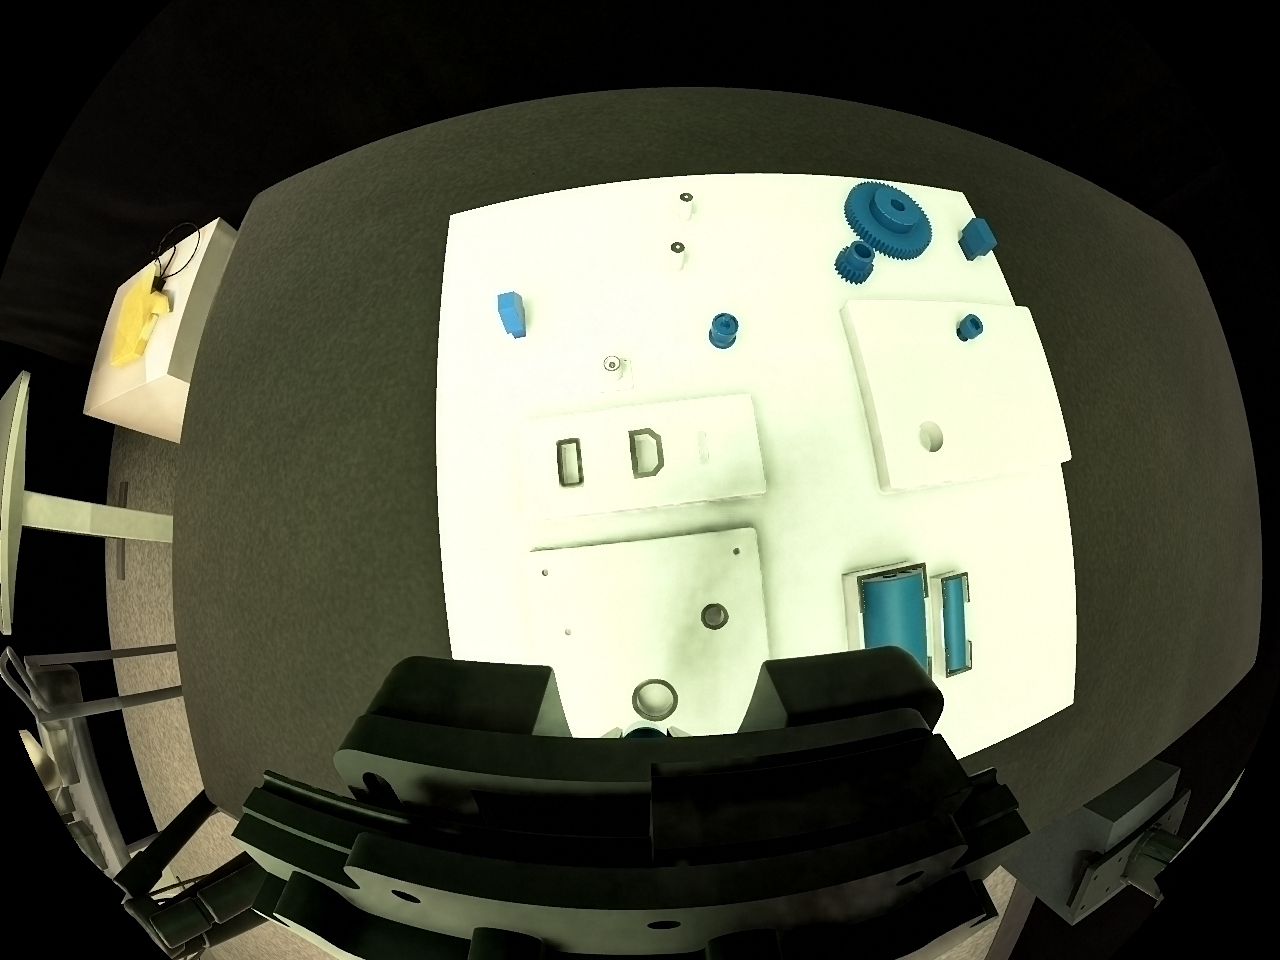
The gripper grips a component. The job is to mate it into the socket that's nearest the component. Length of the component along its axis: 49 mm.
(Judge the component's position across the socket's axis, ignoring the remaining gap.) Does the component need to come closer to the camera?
Yes.
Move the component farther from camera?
No
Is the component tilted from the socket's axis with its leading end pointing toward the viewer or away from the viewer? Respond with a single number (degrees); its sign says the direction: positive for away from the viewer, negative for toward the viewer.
18
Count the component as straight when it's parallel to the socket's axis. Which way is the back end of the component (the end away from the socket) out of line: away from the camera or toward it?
Toward it
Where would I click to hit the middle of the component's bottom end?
(643, 739)
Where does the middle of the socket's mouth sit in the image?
(655, 700)
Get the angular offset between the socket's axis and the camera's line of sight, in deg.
18 degrees
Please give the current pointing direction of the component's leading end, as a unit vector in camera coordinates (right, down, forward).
[-0.01, 0.46, 0.89]
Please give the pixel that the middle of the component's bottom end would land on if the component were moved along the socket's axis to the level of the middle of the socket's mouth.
(646, 710)
